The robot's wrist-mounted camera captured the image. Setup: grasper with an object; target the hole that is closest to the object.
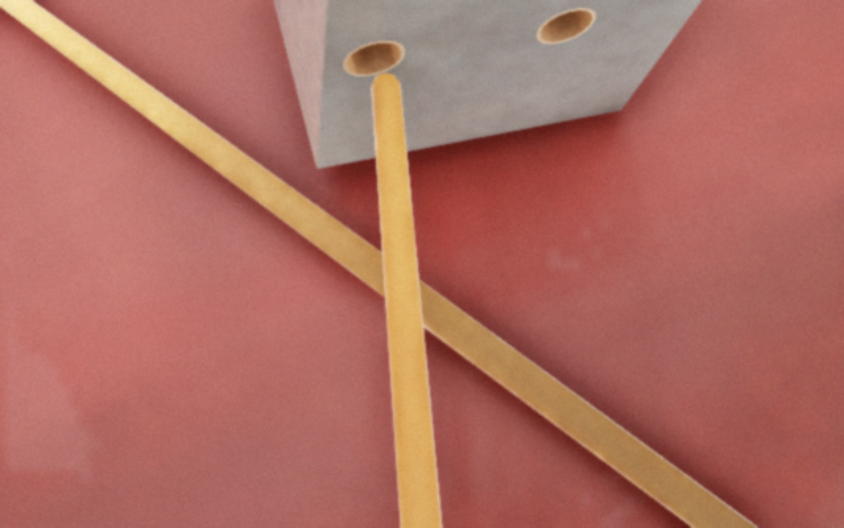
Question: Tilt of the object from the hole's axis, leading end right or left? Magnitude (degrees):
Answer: Right, 10.4 degrees

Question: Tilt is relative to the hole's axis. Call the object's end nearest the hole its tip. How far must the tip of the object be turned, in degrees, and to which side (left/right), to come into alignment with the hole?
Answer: 10.4 degrees, left

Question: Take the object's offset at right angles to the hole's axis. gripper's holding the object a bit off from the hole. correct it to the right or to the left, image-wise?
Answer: to the left

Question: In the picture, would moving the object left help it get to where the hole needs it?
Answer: Yes

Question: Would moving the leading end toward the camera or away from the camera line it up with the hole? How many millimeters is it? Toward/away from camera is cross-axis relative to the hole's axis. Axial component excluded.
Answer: Away, 3.3 mm

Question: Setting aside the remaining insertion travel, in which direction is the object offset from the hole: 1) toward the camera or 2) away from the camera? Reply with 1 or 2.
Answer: 1
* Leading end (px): (385, 78)
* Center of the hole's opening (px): (374, 59)
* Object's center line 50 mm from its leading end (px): (413, 424)
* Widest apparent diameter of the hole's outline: 56 px
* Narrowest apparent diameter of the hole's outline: 28 px
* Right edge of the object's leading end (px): (399, 76)
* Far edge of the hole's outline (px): (378, 72)
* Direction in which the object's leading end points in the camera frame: [-0.08, -0.96, 0.27]

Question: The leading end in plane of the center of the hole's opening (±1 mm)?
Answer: No
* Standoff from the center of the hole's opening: 5.3 mm
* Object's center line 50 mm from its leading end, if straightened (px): (481, 411)
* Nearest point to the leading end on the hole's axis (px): (382, 89)
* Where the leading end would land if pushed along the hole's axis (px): (376, 47)
